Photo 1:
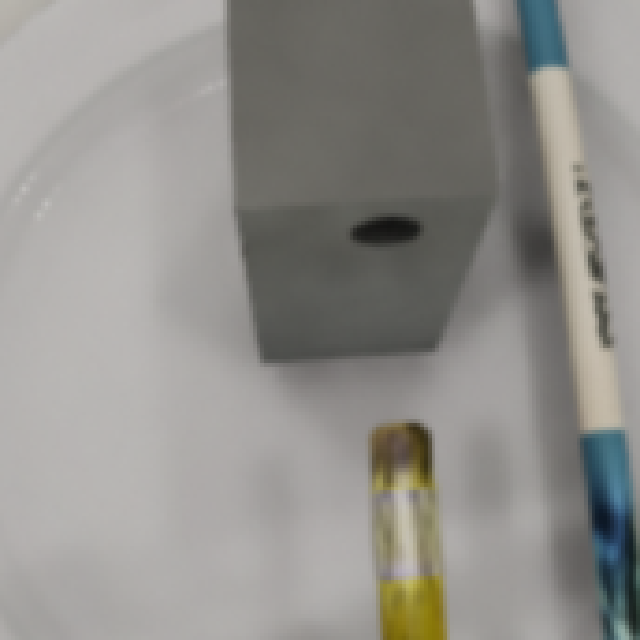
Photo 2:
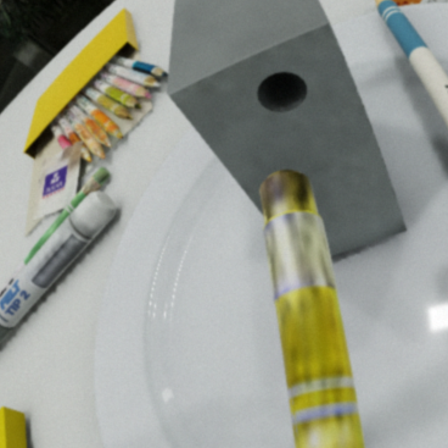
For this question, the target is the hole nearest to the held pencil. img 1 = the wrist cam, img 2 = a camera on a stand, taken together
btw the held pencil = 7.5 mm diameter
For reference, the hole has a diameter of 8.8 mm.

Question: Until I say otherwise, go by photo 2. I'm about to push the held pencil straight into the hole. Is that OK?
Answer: Not yet. Swing the held pencil's back end 7° toward the viewer, pivoting on its leading end. Move the held pencil 2.5 mm to the right and 4.8 mm away from the viewer. Then guide it straight in.
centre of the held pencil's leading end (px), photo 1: (399, 425)
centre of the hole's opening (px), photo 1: (386, 231)
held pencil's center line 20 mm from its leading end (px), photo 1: (411, 605)
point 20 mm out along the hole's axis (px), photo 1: (401, 389)
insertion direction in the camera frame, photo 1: [-0.10, -0.99, 0.10]
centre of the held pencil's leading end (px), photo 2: (284, 181)
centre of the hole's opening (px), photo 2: (282, 92)
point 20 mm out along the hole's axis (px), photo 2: (300, 173)
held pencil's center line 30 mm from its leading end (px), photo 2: (325, 413)
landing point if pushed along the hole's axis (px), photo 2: (263, 73)
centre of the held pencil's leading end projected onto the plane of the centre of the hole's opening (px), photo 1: (379, 215)
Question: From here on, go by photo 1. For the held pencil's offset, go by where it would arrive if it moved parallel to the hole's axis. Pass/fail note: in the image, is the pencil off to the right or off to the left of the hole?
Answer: Off to the left
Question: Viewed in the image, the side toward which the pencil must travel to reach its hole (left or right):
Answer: Right
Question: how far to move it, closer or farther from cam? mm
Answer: farther, 5.4 mm
